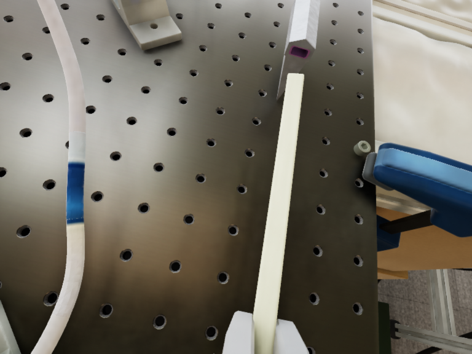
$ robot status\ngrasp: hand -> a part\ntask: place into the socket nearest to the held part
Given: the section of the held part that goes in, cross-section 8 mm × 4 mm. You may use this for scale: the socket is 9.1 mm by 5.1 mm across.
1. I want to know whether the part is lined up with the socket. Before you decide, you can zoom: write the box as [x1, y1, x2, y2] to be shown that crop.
[230, 0, 380, 150]
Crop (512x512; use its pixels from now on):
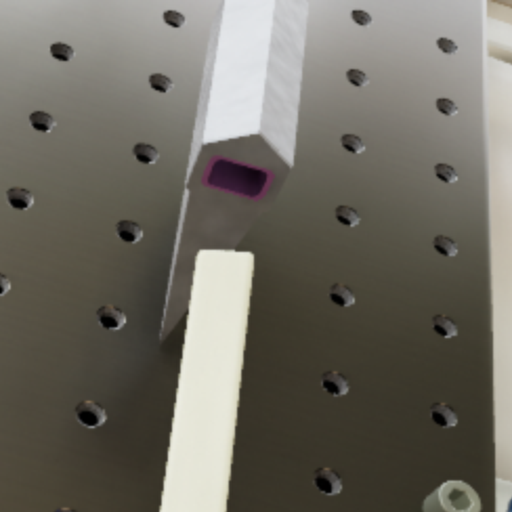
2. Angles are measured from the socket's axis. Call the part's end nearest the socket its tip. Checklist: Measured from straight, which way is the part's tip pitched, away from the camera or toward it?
The tip is pitched 3° toward the camera.
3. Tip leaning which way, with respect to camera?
Toward the camera.
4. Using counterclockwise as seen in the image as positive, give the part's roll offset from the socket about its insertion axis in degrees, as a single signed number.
15
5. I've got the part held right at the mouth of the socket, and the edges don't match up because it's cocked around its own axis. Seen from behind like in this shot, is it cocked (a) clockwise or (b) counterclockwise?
b
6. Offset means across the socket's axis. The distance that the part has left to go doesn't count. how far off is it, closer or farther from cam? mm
closer, 9 mm
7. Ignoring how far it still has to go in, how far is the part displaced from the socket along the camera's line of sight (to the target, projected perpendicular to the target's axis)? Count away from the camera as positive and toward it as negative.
-9 mm
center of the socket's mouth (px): [237, 178]
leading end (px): [225, 258]
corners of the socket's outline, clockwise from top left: [216, 157], [269, 173], [257, 198], [205, 183]
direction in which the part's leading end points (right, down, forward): [0.18, -0.92, 0.36]
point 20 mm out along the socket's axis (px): [225, 268]
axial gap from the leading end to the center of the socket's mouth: 27 mm
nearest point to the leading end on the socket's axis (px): [220, 302]
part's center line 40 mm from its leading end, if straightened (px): [194, 492]
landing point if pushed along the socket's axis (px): [242, 131]
